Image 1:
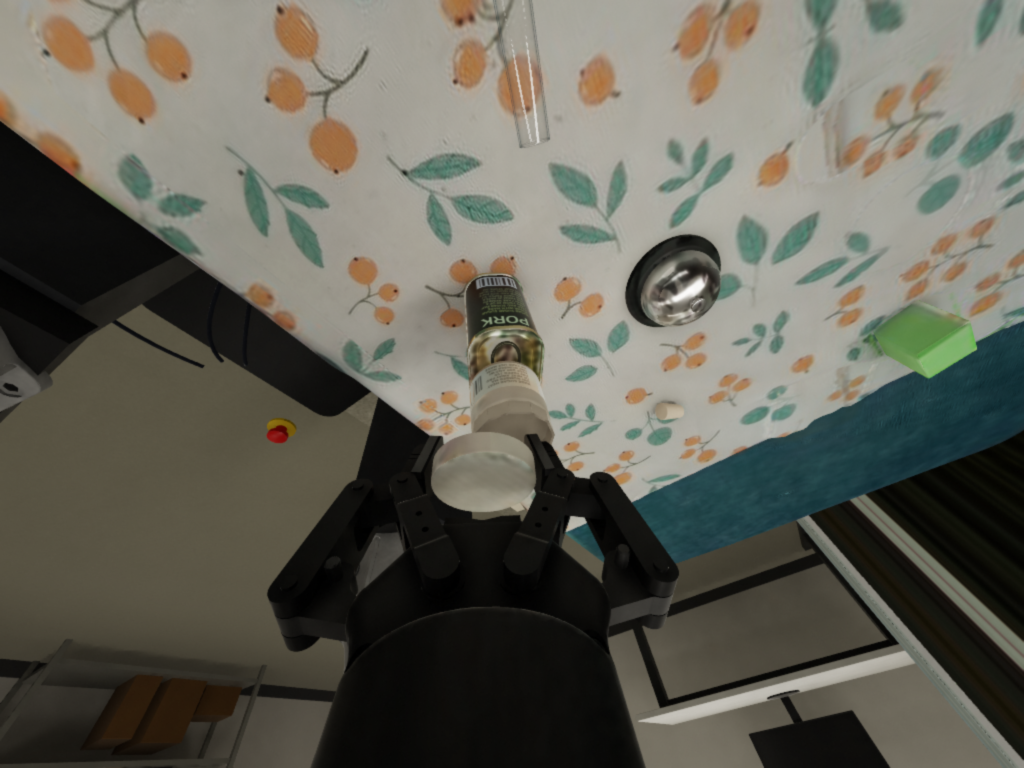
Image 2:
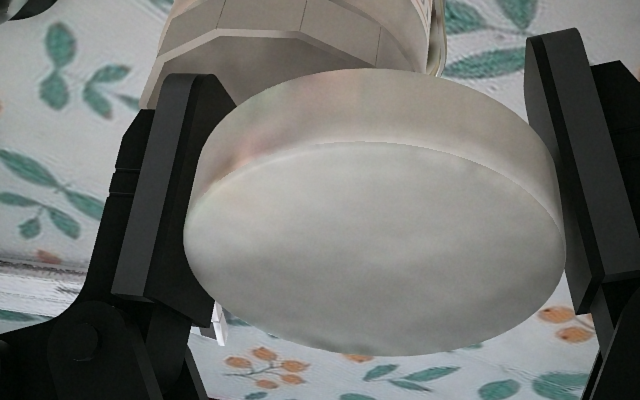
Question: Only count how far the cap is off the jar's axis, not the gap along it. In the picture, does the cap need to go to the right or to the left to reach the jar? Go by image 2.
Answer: It needs to go to the left.
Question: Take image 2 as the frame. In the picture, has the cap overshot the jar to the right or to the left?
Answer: It has overshot to the right.
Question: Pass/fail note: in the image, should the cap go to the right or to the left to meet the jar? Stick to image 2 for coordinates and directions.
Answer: To the left
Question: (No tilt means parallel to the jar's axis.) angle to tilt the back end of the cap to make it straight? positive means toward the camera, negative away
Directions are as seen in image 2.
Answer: -3.1°
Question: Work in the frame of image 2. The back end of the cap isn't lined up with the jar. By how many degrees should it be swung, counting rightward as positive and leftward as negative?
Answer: -2.8°
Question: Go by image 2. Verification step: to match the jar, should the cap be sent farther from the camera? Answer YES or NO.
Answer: YES
